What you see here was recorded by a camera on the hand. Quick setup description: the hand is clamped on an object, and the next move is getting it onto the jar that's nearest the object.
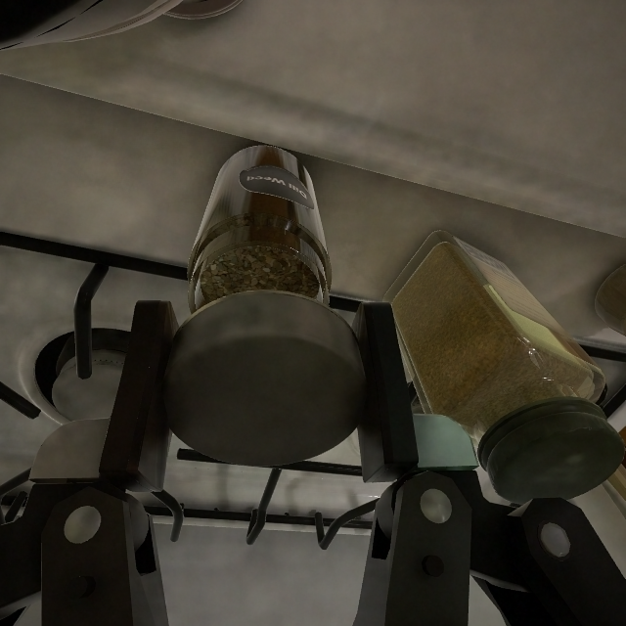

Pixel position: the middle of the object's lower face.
[267, 365]
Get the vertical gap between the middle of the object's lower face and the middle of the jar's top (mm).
22.2
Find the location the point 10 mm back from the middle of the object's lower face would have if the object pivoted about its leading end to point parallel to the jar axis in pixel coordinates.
[266, 396]
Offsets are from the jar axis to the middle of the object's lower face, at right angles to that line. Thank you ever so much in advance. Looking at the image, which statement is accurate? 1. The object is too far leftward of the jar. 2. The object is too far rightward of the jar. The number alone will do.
2
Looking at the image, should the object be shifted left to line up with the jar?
Yes
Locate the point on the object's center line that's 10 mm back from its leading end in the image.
[266, 398]
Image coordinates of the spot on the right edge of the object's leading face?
[359, 366]
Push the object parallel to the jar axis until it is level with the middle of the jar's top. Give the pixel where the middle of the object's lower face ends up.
[268, 311]
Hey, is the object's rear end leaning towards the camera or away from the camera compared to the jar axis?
away
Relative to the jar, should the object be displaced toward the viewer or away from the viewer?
Toward the viewer
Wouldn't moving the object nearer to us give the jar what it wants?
Yes
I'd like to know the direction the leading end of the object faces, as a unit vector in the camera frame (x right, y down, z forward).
[-0.08, -0.62, 0.78]
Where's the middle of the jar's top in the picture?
[259, 304]
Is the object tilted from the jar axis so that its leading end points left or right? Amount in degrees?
1° left
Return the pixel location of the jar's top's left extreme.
[187, 301]
